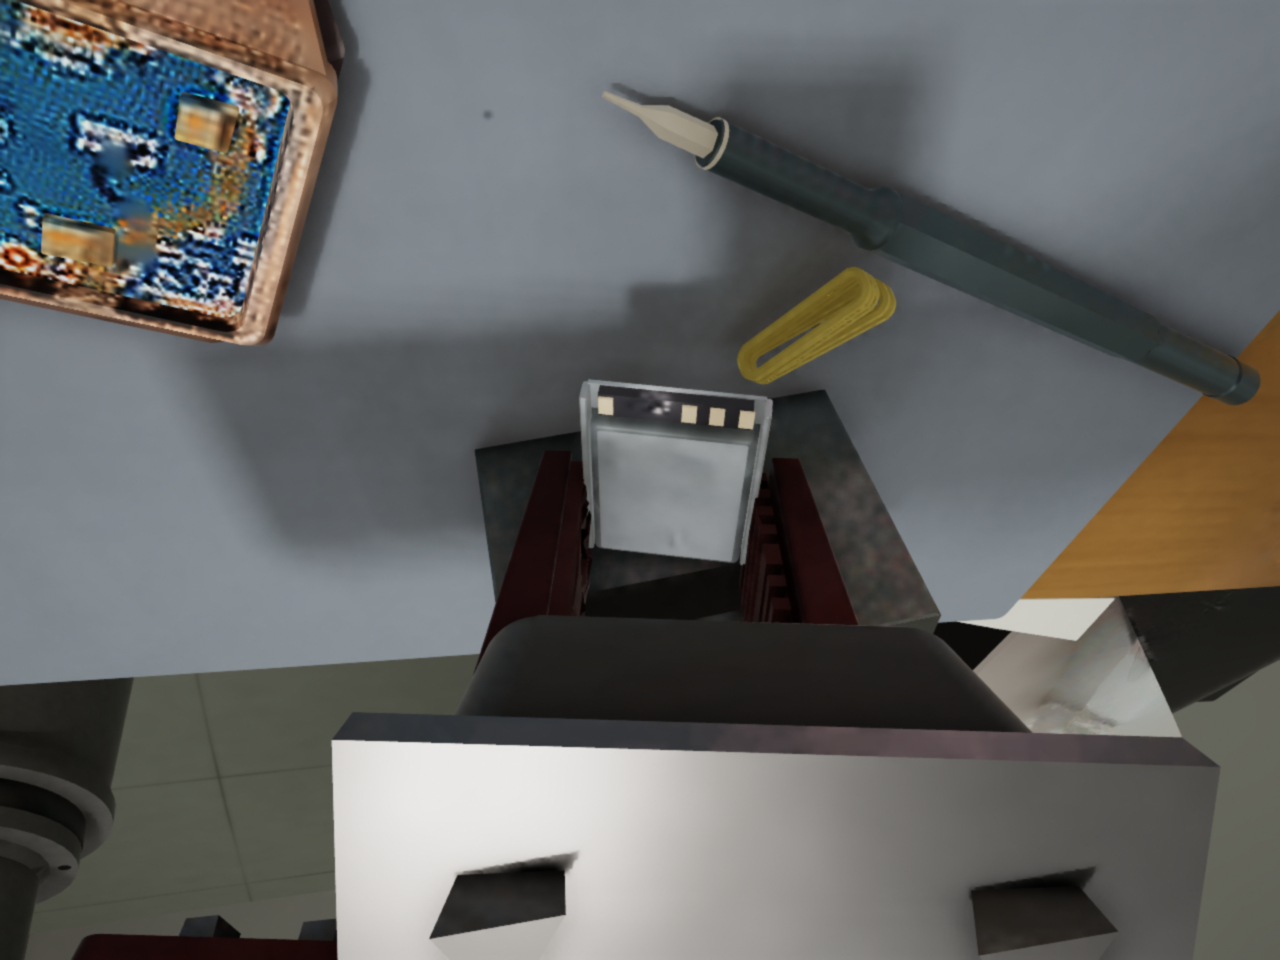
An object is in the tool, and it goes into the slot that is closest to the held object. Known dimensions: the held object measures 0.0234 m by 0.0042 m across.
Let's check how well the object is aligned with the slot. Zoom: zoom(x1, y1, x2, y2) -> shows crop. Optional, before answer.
zoom(450, 360, 880, 790)
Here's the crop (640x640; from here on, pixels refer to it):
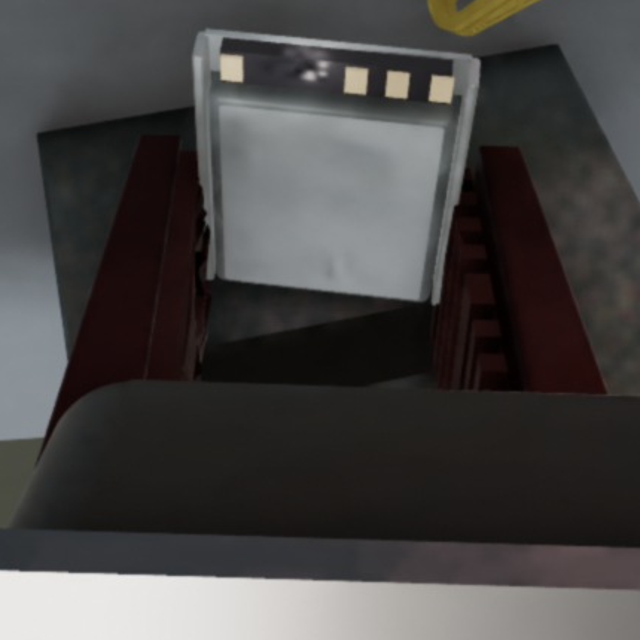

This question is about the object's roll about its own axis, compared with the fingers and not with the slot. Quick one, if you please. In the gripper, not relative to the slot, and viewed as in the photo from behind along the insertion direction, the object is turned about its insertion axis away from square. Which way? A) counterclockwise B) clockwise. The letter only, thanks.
B

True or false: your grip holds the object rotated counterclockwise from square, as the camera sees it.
False

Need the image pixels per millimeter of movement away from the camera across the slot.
8.3

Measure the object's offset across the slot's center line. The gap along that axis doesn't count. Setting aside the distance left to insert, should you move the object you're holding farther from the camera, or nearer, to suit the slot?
Nearer

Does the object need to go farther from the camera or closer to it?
Closer to the camera, by 3.8 mm.

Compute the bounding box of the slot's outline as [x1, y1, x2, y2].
[181, 300, 464, 419]

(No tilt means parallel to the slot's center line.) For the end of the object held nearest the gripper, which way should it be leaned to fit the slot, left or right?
left

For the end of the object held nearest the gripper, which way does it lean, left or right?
right

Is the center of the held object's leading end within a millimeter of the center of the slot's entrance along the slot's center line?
no

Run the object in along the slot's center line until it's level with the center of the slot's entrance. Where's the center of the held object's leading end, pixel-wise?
x=322, y=327

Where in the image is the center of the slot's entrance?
x=322, y=358

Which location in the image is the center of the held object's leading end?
x=323, y=283

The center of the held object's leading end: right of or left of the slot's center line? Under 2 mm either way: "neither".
neither

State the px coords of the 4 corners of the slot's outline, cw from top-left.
x=181, y=350, x=441, y=300, x=464, y=365, x=195, y=419

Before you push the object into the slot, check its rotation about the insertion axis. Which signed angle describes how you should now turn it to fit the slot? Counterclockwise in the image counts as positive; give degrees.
+20°

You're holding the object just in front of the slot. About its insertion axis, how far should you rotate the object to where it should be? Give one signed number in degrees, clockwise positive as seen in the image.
-20°

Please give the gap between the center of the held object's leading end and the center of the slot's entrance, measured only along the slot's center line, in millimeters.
7.5

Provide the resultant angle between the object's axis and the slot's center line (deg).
2
